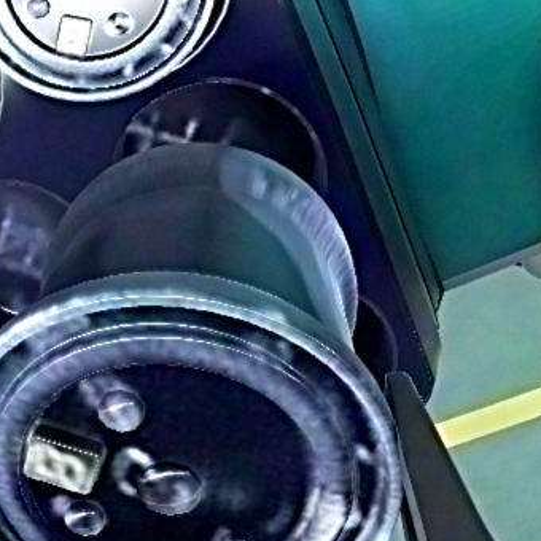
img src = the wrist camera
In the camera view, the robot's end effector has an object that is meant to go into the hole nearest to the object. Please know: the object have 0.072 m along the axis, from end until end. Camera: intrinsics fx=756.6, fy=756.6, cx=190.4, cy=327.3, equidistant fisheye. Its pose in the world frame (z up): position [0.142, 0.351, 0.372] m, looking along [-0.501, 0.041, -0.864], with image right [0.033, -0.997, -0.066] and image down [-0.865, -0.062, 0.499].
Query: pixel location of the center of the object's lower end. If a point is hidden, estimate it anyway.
(200,287)

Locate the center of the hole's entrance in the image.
(214,185)

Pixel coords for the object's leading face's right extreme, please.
(349,306)

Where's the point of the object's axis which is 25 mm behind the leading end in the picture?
(191,342)

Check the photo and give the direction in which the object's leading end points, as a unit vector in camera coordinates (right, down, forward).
[0.08, -0.50, 0.86]

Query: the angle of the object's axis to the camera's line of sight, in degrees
27

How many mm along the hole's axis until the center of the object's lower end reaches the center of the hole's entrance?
87 mm

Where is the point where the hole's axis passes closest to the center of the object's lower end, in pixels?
(200,308)

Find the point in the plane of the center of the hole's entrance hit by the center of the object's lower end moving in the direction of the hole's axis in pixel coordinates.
(214,170)

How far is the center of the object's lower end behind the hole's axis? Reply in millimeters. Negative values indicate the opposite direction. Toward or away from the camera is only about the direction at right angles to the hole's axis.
-5

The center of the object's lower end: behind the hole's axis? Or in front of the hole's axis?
In front

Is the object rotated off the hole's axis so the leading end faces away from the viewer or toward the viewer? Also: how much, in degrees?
0°

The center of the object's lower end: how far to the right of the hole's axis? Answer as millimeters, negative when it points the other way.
-1

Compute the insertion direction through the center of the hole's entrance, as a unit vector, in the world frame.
[0.00, 0.00, -1.00]

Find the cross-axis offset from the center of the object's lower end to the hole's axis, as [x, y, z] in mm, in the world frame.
[-5.5, -0.3, 0.0]
